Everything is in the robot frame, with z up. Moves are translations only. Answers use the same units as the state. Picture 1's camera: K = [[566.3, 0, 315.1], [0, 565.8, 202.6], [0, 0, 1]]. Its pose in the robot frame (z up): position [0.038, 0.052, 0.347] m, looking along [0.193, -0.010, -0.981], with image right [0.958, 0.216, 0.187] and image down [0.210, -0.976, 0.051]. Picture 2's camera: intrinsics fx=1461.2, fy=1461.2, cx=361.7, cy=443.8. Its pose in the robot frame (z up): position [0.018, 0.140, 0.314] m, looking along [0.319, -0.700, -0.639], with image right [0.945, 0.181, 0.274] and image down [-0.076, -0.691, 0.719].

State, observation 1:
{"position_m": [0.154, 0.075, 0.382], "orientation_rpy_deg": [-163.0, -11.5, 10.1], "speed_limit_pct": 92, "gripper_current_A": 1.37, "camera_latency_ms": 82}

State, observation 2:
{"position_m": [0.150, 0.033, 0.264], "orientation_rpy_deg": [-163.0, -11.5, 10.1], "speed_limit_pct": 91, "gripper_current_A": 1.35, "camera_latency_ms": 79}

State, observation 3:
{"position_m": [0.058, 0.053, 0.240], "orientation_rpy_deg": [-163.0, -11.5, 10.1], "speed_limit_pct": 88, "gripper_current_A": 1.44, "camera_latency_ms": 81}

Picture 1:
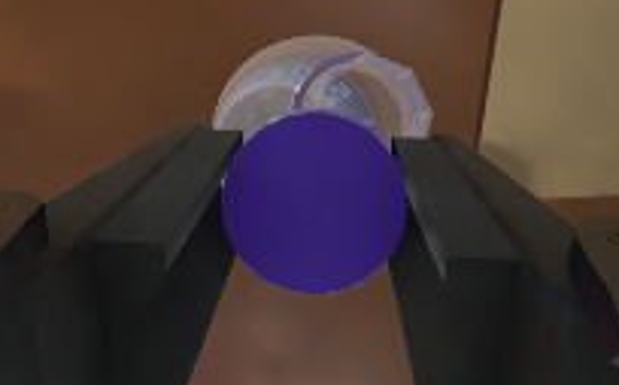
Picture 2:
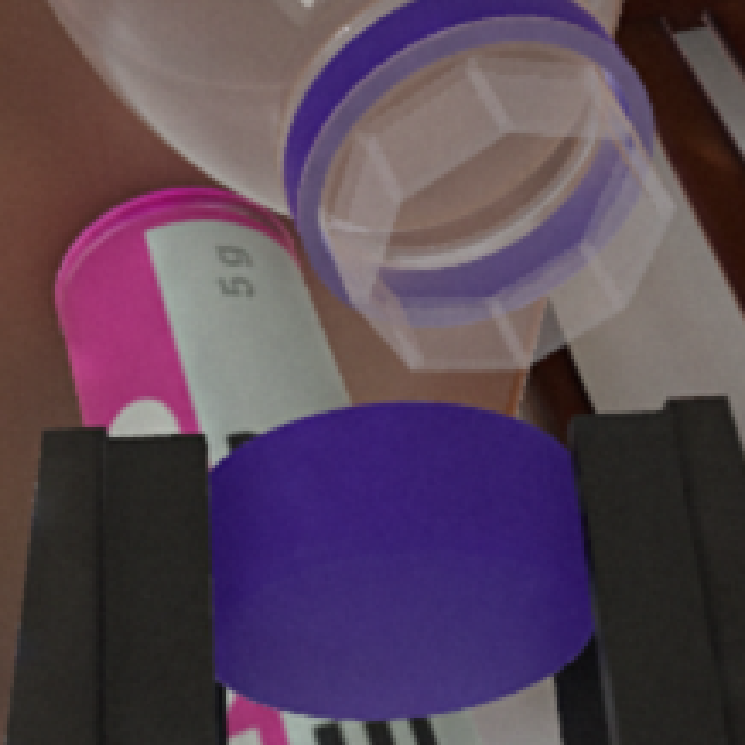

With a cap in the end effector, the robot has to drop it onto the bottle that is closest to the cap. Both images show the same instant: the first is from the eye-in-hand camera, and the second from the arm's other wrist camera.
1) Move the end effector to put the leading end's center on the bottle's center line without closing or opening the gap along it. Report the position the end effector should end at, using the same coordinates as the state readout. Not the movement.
[0.068, 0.072, 0.240]

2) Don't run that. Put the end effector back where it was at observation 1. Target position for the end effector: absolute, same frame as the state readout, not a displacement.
[0.154, 0.075, 0.382]

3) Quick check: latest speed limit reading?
88%
